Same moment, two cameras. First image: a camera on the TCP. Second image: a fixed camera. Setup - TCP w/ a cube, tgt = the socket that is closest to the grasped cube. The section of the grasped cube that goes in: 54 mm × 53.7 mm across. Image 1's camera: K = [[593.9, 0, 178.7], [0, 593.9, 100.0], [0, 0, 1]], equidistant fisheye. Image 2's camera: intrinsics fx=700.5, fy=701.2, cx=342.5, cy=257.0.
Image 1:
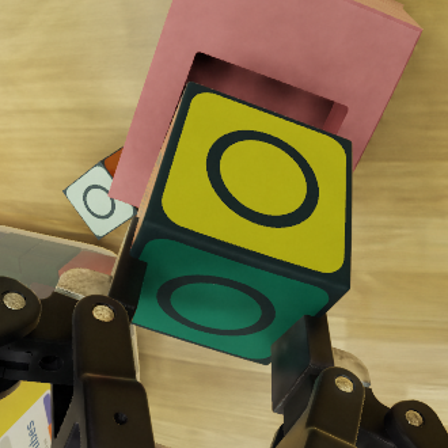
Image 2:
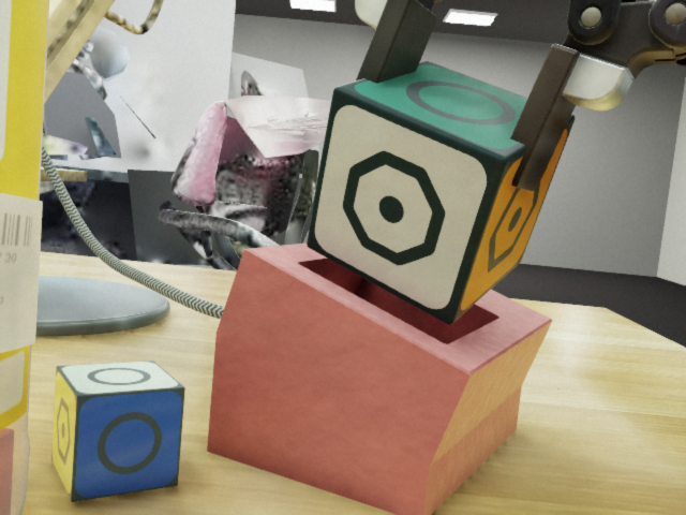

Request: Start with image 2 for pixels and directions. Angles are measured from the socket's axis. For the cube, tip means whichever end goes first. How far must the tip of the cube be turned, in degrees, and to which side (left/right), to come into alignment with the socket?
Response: 6 degrees, left
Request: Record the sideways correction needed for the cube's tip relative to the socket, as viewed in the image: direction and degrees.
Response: Left, 6°
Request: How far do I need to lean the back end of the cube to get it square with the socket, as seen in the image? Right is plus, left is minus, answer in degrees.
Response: 6°
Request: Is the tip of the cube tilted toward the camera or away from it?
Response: away
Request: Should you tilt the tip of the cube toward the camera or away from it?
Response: toward
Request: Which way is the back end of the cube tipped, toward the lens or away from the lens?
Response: Toward the lens
